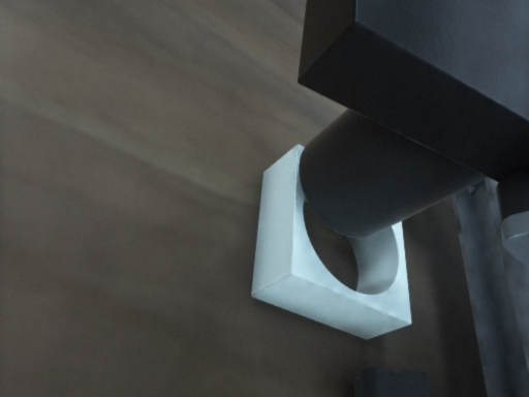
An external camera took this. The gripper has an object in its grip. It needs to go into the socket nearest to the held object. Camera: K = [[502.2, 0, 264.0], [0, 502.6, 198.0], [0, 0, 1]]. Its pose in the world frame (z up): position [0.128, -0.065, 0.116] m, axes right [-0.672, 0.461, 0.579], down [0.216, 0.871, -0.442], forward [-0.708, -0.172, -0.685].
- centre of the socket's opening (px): (353, 231)
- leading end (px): (345, 184)
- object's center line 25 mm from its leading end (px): (400, 148)
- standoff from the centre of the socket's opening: 4.5 mm
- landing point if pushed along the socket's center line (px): (336, 191)
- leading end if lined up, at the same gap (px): (364, 225)
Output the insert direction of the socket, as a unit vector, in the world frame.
[0.00, 0.00, -1.00]
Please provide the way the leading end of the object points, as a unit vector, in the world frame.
[-0.15, -0.02, -0.99]
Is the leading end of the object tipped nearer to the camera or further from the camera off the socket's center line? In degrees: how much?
further, 9 deg
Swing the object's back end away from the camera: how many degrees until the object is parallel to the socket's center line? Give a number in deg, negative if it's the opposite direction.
9
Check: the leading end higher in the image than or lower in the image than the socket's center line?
higher
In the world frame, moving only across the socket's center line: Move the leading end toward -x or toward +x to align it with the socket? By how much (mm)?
+x, 2.2 mm
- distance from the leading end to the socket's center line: 14.3 mm
